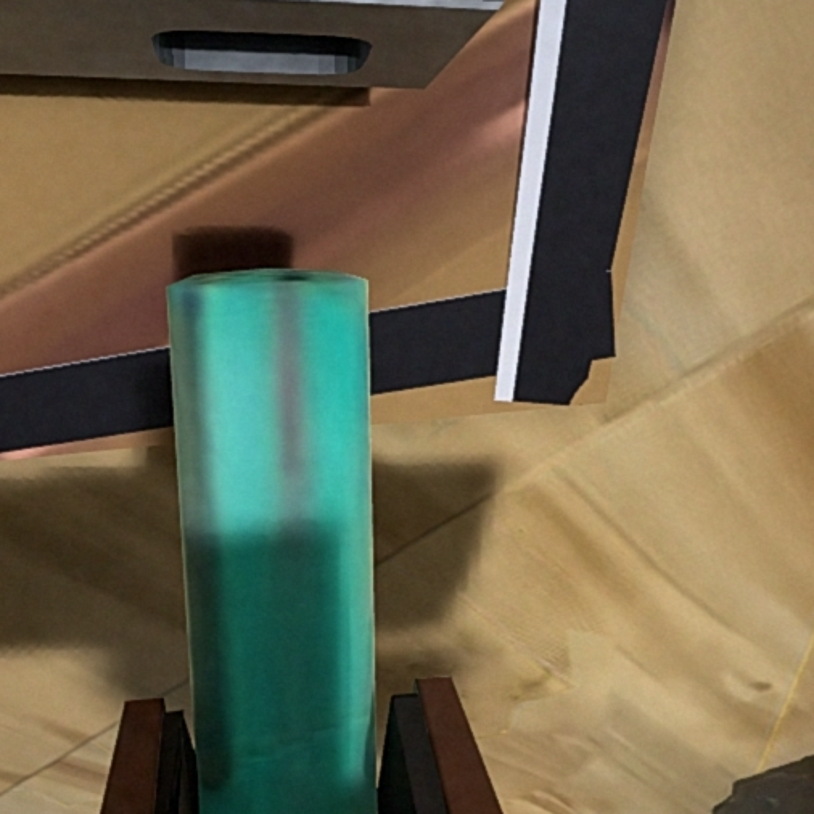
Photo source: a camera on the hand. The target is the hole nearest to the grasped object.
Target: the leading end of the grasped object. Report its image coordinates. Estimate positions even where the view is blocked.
[265, 268]

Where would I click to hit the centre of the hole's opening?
[262, 54]

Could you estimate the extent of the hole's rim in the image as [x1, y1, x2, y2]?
[151, 30, 370, 74]

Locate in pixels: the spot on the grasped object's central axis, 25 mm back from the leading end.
[274, 480]

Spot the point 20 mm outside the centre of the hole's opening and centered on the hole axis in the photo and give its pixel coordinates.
[263, 238]

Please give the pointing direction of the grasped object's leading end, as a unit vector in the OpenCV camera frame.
[-0.03, -0.99, -0.15]

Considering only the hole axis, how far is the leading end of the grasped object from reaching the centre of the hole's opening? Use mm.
23.4 mm

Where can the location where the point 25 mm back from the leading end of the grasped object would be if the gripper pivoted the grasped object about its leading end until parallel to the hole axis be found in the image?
[266, 481]

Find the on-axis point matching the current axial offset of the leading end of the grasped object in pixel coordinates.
[263, 268]

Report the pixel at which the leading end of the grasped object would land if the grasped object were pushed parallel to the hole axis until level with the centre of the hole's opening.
[264, 53]

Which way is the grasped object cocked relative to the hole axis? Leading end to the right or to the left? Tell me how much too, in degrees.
2° left

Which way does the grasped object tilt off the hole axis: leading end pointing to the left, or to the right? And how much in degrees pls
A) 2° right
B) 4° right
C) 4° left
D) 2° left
D

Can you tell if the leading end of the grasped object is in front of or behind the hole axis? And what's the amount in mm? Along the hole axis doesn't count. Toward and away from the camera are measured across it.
0.3 mm in front

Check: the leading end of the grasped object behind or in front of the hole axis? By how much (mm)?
0.3 mm in front

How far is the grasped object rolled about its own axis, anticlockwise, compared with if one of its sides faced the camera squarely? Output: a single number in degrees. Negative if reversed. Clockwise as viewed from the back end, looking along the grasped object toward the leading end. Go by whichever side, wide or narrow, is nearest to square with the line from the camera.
-10

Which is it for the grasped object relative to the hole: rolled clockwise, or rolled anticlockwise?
Clockwise

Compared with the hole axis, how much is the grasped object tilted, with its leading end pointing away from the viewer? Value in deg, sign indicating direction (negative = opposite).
-1
